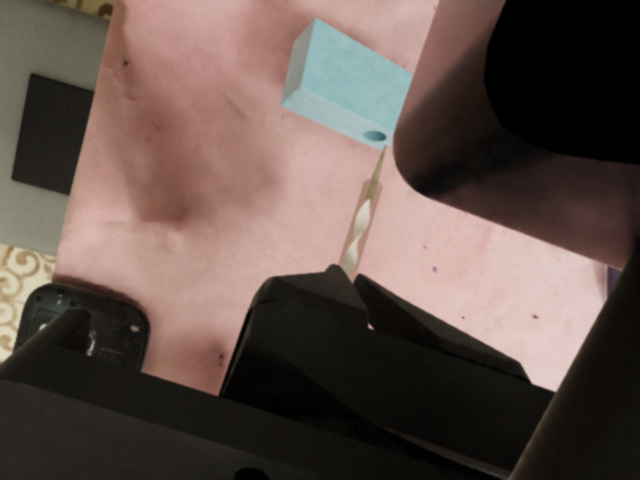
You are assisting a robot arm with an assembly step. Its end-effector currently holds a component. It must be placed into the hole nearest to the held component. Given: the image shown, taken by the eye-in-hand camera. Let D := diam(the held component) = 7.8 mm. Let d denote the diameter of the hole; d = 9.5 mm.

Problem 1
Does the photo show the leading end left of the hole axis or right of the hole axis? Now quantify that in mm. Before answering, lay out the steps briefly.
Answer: Leading end at (385, 145), hole at (374, 136)
Gap along the axis ≈ 4.2 mm
Pushed straight in, it lands at (387, 135)
Its miss has a component of 12.4 px right
Scale that way ≈ 2.49 px/mm
Offset = 12.4 / 2.49 = 5.0 mm
Answer: 5.0 mm right
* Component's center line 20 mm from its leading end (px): (371, 190)
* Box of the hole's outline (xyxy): [363, 130, 386, 141]
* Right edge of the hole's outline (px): (386, 137)
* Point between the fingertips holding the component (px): (341, 284)
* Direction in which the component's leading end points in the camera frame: [0.31, -0.92, 0.23]
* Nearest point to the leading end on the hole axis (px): (373, 145)
